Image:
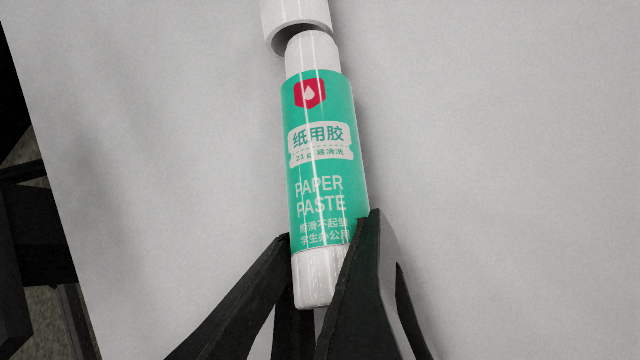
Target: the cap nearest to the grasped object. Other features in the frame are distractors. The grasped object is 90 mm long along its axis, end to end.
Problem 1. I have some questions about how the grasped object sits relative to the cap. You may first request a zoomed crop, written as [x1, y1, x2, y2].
[160, 0, 410, 250]
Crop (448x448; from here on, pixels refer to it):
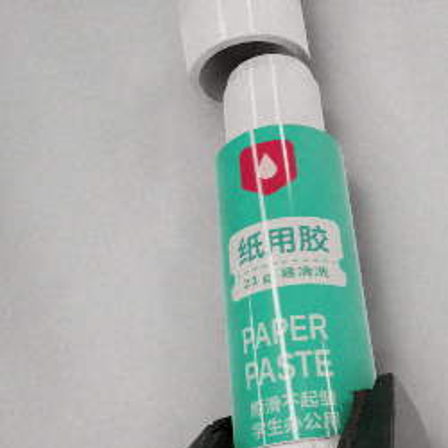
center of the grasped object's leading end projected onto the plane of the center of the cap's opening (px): [268, 74]
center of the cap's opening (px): [250, 76]
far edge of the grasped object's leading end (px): [273, 113]
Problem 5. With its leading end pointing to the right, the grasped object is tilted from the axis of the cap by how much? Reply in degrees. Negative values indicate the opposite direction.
3
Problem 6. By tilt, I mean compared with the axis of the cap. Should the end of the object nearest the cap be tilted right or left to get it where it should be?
left
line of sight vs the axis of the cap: 55 degrees
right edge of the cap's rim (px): [301, 67]
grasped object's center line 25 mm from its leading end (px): [281, 190]
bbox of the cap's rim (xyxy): [199, 42, 300, 105]
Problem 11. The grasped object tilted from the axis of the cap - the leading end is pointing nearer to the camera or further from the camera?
further
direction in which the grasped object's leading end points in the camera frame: [-0.10, -0.93, 0.36]
